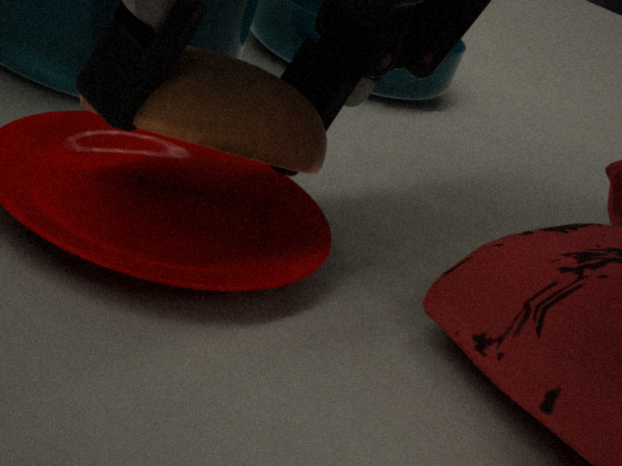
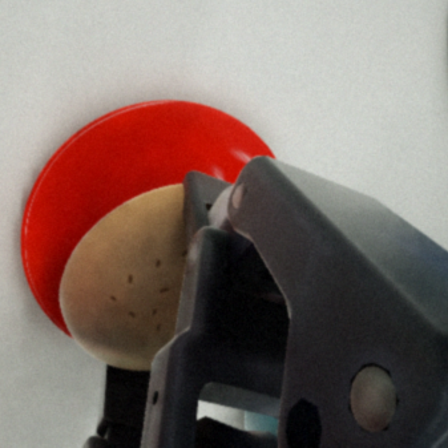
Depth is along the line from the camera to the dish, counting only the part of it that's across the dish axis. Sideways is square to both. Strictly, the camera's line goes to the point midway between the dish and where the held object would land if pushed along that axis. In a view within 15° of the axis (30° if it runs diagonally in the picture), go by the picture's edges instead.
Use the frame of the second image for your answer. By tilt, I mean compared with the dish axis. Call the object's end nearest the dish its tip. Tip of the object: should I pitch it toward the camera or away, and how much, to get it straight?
Away, 20°

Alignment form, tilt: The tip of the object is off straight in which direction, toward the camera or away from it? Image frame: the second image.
The tip is off straight by 20° toward the camera.

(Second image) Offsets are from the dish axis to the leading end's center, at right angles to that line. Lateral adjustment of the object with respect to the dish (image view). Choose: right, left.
Right

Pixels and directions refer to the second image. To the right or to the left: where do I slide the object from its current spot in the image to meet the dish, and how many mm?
To the right, 4.0 mm

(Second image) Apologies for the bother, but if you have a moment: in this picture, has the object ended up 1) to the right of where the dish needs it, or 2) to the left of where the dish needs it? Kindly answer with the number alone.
2
